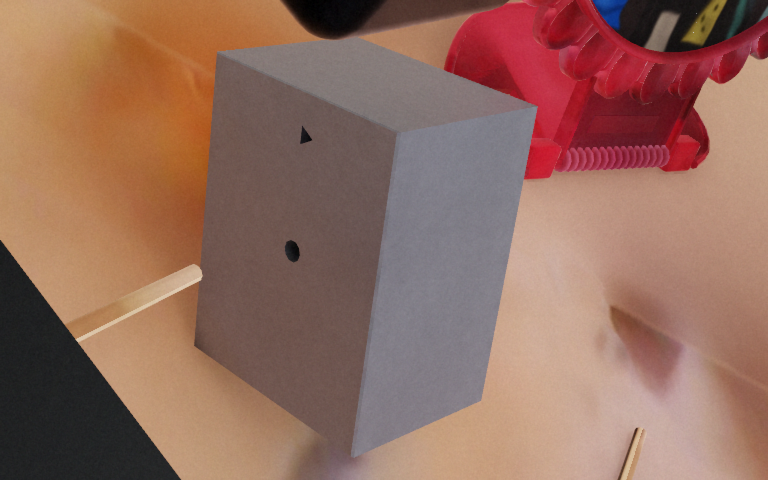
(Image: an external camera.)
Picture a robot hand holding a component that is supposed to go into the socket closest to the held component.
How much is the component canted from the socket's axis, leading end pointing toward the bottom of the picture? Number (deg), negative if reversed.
-8
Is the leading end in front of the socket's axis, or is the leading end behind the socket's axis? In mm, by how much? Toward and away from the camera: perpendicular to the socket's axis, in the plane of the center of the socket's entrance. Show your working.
Leading end at [195, 272], socket at [292, 251]
Gap along the axis ≈ 24.9 mm
Pushed straight in, it lands at [283, 249]
Its miss has a component of 7.6 px away from the viewer
Scale that way ≈ 2.76 px/mm
Offset = 7.6 / 2.76 = 2.8 mm
Answer: Behind, 2.8 mm
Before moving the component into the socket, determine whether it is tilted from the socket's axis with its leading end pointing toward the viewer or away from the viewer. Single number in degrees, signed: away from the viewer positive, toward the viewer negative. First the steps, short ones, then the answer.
If it were straight, the component would be seen about 56° from end-on
It's seen about 44° from end-on
Its back end leans 56 - 44 = 12° toward the viewer, so its leading end points away from the viewer
Answer: 12
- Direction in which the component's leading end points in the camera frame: [0.50, -0.29, 0.82]
